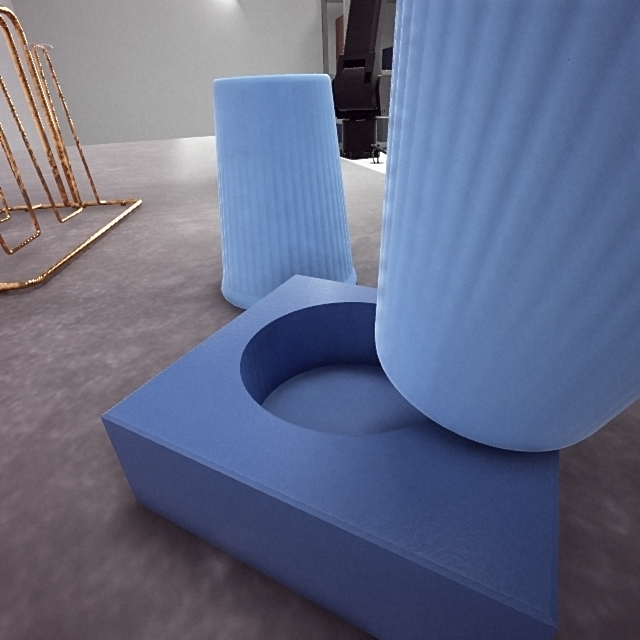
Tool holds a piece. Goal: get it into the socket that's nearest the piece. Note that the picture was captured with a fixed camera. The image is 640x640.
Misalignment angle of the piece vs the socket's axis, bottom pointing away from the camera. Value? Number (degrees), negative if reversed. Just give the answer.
9

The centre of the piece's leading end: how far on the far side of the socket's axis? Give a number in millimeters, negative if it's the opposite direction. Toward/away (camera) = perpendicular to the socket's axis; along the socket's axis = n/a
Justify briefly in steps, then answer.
Bottom at (483, 355), socket at (350, 352)
Gap along the axis ≈ 6.4 mm
Pushed straight in, it lands at (479, 375)
Its miss has a component of 9.3 px nearer to the camera
Scale that way ≈ 2.16 px/mm
Offset = 9.3 / 2.16 = 4.3 mm
Final answer: -4.3

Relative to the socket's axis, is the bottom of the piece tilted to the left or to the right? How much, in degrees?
Left, 9°

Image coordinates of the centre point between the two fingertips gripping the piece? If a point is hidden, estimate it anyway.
(568, 58)

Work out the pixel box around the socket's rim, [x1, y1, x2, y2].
[239, 302, 465, 433]

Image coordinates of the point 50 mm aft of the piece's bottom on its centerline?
(584, 146)

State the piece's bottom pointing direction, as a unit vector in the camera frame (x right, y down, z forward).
[-0.07, 0.75, 0.65]

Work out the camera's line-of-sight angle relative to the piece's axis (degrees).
50°

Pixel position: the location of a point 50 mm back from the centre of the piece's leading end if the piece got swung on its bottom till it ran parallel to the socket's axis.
(526, 134)

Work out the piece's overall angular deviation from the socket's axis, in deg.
13°
